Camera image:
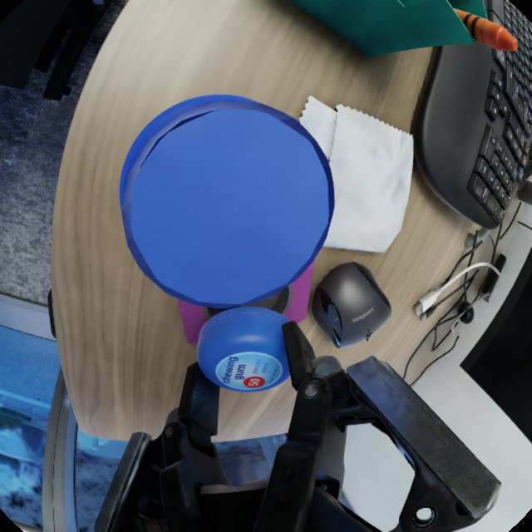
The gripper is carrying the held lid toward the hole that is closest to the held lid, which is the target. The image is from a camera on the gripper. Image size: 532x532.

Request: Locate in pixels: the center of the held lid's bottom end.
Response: x=248, y=342

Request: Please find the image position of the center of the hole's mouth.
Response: x=249, y=303

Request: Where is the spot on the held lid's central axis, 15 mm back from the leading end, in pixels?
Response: x=249, y=363

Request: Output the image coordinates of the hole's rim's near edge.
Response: x=236, y=269

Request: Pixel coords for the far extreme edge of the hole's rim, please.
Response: x=260, y=330

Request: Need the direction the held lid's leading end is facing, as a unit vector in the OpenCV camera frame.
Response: [-0.08, -0.49, 0.87]

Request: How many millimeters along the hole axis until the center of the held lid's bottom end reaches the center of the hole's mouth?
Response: 34.5 mm

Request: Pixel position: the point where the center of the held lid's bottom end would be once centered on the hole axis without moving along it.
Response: x=267, y=339

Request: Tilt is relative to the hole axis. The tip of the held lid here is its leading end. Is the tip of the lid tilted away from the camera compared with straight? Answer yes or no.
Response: yes

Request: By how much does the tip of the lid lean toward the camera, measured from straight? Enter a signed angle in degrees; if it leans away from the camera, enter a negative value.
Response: -5°

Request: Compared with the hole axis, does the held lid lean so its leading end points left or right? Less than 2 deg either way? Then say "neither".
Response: right

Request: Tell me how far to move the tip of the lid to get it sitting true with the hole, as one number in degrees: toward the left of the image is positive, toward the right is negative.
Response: 15°

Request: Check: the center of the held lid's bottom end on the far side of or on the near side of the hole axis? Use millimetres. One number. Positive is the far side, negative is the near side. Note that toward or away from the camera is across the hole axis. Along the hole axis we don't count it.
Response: -3.9

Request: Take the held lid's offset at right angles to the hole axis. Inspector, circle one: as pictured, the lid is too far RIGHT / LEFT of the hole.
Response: Left

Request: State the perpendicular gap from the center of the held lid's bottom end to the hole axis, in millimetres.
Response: 11.3 mm
